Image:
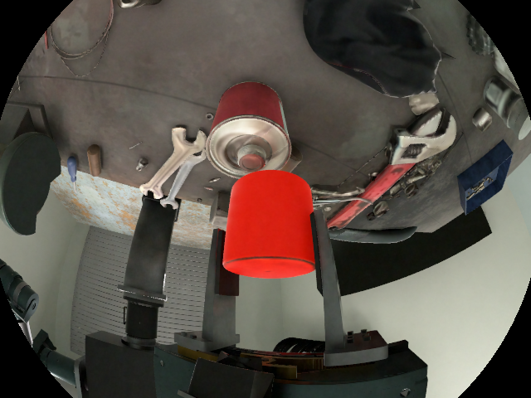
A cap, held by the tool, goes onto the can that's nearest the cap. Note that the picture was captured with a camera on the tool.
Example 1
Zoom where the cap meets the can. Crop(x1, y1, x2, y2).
crop(190, 120, 360, 290)
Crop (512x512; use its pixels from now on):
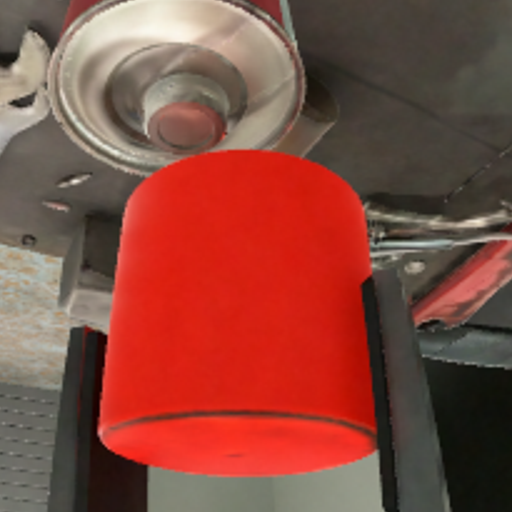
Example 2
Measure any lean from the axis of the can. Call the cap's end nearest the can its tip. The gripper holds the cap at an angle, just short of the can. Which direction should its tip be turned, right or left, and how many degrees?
Left, 3 degrees
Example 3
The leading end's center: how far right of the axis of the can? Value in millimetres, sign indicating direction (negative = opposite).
13.8
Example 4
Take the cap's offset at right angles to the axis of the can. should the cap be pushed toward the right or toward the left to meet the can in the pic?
toward the left
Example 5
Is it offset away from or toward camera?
Away
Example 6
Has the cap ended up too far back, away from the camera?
Yes
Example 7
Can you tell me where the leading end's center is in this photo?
(244, 232)
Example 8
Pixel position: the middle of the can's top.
(185, 129)
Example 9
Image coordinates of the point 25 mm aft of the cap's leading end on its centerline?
(243, 330)
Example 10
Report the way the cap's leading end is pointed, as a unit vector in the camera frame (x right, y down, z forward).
[0.02, -0.82, 0.57]
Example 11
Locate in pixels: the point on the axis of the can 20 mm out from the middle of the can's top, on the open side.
(184, 189)
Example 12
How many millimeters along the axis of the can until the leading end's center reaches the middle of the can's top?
29.9 mm
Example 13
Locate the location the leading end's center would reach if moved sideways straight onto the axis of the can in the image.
(184, 223)
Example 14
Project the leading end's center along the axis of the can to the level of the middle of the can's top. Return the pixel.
(238, 139)
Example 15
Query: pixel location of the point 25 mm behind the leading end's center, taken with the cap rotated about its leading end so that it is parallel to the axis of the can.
(250, 330)
